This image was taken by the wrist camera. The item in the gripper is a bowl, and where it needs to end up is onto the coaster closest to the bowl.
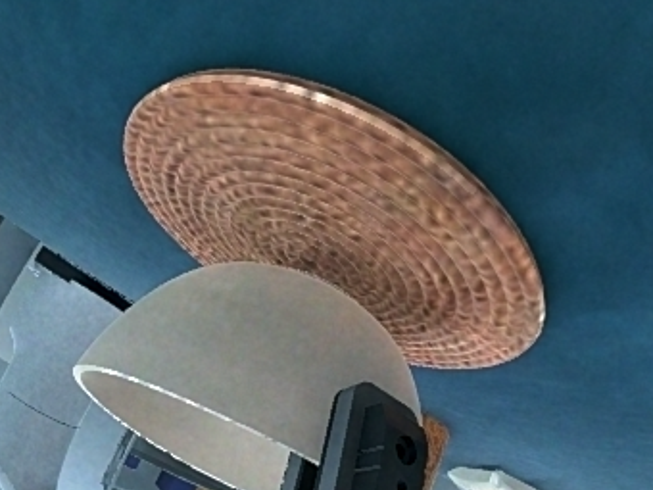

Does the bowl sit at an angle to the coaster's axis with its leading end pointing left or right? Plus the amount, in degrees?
0°
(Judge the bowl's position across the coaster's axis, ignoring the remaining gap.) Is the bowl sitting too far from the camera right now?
Yes
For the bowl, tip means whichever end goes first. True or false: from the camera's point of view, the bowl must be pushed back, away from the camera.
False
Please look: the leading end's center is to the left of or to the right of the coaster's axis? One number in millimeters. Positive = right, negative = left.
6.7
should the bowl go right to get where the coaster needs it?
no
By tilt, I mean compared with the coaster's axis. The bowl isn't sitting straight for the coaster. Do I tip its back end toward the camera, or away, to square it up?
Away
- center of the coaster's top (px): (311, 265)
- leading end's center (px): (307, 313)
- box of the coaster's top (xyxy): [122, 82, 539, 370]
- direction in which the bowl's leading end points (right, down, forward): [0.35, -0.81, 0.48]
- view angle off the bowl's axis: 61°
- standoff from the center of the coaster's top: 12.3 mm
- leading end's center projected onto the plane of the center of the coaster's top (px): (321, 285)
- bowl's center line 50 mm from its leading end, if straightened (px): (247, 434)
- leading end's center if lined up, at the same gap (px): (296, 294)
